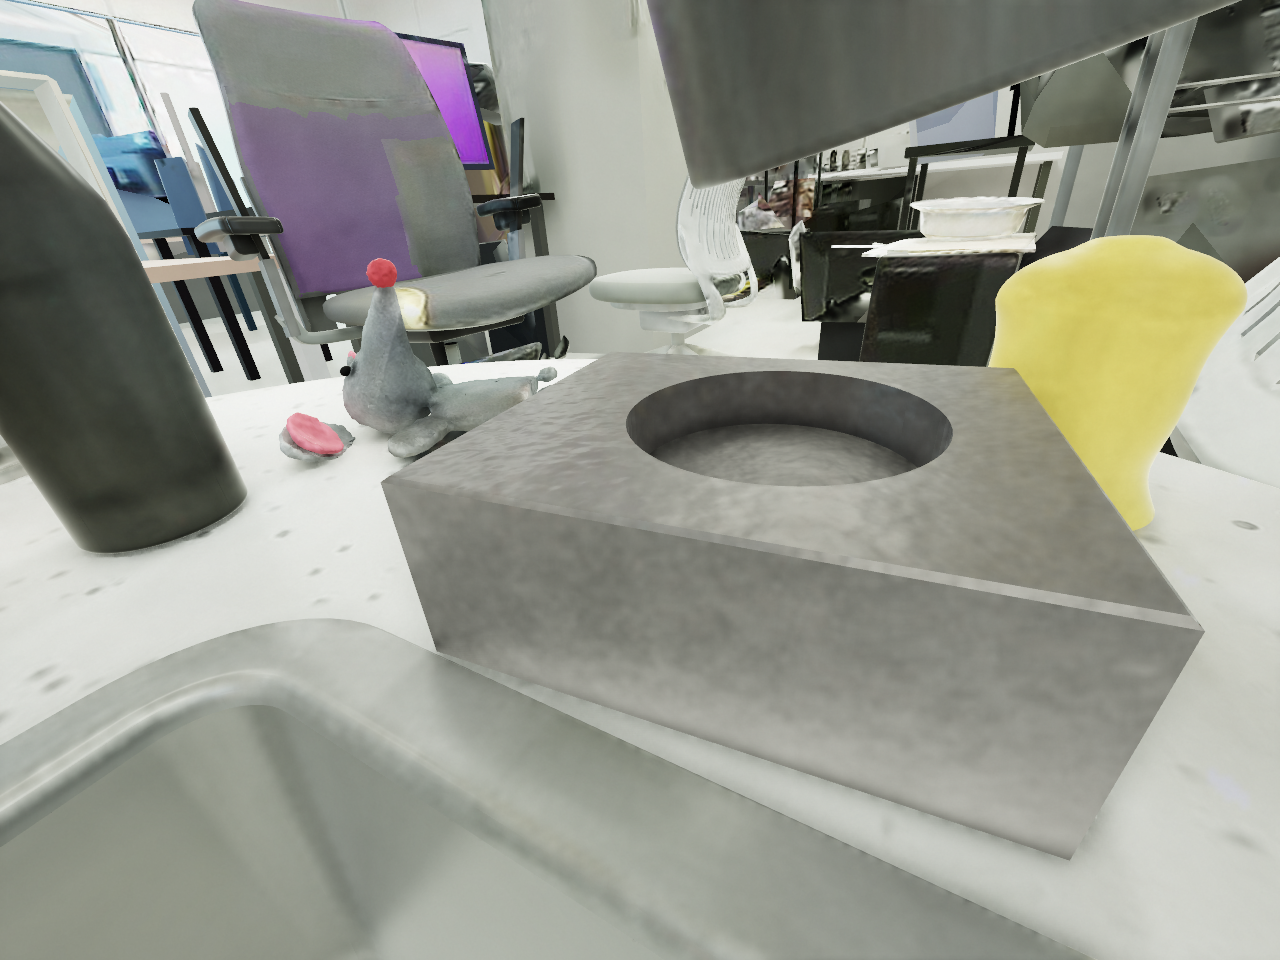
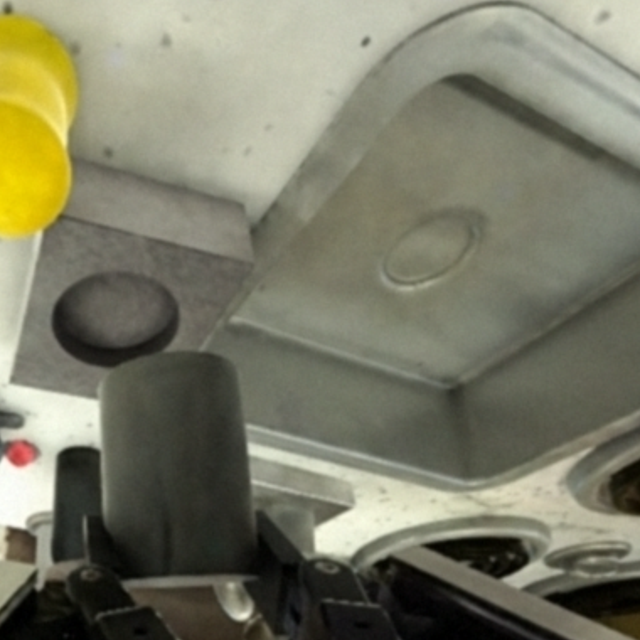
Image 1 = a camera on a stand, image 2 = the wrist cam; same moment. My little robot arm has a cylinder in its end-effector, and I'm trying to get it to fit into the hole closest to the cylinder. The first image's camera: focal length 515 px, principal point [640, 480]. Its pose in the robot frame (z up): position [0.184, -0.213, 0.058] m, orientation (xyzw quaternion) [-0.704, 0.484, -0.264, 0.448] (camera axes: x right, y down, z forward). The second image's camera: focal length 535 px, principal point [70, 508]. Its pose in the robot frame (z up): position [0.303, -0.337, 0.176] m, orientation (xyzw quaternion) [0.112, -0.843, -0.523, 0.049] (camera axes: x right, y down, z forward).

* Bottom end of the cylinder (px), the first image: [929, 104]
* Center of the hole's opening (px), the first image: [777, 413]
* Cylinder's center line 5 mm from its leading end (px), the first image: [926, 35]
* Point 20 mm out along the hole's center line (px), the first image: [787, 270]
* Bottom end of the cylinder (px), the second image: [167, 384]
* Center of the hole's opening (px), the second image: [114, 324]
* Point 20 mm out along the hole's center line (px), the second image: [115, 367]
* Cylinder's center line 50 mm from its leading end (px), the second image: [179, 542]
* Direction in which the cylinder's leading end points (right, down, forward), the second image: [-0.03, -0.98, 0.21]
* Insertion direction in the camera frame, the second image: [0.04, -0.89, 0.45]
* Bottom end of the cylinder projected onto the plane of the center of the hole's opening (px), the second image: [162, 303]
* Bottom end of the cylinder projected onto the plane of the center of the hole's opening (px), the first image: [872, 459]
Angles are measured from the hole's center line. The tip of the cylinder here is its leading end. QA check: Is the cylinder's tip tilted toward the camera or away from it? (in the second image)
The tip is tilted 14.7° toward the camera.
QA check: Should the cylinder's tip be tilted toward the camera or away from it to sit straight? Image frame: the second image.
The tip should be tilted 14.7° away from the camera.
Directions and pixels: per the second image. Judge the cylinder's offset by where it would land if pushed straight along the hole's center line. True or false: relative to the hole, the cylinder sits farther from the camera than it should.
False
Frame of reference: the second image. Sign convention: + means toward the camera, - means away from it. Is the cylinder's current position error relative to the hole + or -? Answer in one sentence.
The error is +.
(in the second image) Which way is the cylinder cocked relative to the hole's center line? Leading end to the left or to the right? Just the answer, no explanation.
Left
